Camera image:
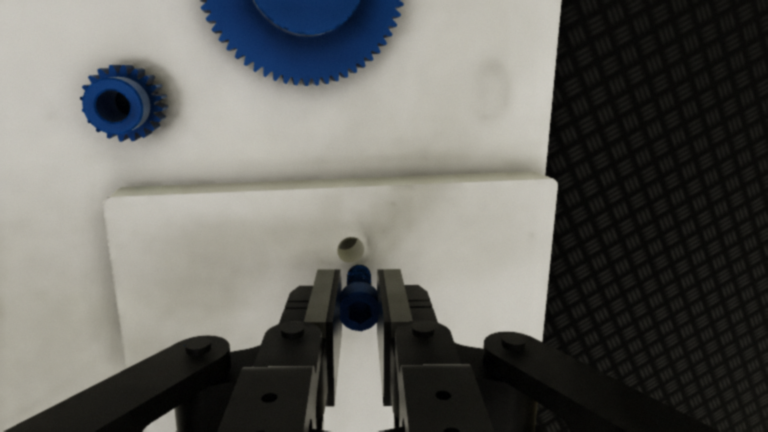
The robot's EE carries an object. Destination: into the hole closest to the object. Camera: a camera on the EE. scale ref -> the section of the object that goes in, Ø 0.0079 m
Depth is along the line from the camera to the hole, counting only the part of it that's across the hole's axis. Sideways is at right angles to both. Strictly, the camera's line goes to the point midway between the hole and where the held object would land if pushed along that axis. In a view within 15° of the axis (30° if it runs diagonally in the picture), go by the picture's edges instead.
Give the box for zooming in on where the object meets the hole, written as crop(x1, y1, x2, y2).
crop(320, 210, 430, 320)
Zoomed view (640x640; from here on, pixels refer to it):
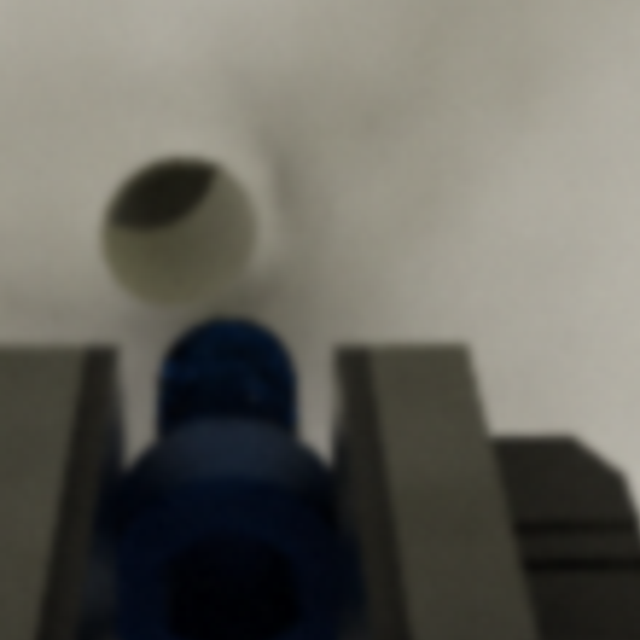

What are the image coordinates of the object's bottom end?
x=226, y=378

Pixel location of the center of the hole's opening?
x=179, y=233

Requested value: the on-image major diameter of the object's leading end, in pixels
138

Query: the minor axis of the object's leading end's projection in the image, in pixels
127

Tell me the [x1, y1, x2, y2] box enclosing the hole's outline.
[103, 159, 255, 305]

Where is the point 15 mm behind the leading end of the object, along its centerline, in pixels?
x=228, y=485

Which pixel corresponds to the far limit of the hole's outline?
x=210, y=298

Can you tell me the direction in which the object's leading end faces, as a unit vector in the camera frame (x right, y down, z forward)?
[-0.05, -0.27, 0.96]

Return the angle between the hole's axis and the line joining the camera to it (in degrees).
21

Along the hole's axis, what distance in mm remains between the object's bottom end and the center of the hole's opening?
3.7 mm

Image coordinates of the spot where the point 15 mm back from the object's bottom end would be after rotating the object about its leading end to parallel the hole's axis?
x=275, y=483

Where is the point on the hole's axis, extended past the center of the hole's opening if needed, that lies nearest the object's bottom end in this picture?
x=190, y=254

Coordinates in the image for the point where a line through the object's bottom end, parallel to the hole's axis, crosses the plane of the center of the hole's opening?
x=216, y=354

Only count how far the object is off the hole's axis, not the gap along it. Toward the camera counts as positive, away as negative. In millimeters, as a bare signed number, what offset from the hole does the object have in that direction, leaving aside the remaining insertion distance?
-7.9

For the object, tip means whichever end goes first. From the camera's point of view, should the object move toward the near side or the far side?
Toward the near side.

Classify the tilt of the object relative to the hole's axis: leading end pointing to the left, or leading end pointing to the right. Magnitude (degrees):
9° right

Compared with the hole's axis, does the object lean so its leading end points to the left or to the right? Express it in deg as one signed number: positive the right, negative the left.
+9

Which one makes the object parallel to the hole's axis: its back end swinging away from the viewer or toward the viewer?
away

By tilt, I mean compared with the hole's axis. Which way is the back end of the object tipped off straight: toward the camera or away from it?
The back end is tipped toward the camera.
